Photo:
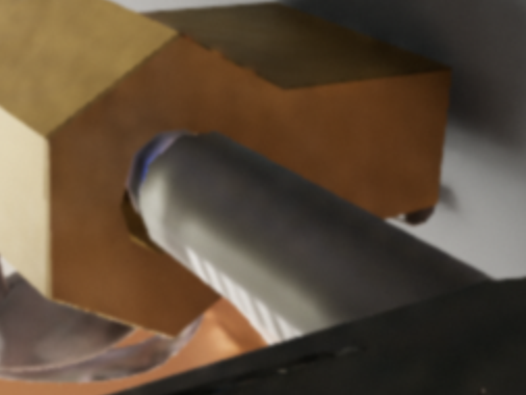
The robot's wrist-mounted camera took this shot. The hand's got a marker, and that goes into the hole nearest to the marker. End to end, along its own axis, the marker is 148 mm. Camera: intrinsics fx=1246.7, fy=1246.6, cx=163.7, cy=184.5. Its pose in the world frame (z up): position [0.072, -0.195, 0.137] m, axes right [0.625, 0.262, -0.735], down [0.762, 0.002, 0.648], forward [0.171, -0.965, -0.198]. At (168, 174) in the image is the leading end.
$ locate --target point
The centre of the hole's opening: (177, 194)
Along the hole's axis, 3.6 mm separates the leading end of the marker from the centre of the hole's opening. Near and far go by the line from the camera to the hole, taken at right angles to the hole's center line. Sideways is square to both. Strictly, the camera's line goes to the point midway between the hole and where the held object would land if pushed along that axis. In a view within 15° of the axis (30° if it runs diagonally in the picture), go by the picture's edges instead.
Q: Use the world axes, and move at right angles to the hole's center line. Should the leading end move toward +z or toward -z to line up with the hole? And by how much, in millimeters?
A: -z, 1 mm
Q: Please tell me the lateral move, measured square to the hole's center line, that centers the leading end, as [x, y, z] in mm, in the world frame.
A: [5.4, -2.6, -0.5]
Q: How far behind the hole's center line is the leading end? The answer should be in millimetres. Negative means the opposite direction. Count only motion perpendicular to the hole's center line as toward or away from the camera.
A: -6
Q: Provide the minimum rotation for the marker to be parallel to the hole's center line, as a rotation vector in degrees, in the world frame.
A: [-3, 1, -8]
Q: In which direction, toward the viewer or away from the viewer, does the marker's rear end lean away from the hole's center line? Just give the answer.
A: toward
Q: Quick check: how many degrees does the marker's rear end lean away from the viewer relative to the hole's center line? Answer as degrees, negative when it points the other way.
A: -9
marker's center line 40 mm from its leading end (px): (335, 282)
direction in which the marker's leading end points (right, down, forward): [-0.40, -0.27, 0.88]
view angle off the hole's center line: 38 degrees
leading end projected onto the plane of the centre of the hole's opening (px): (153, 165)
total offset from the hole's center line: 6 mm
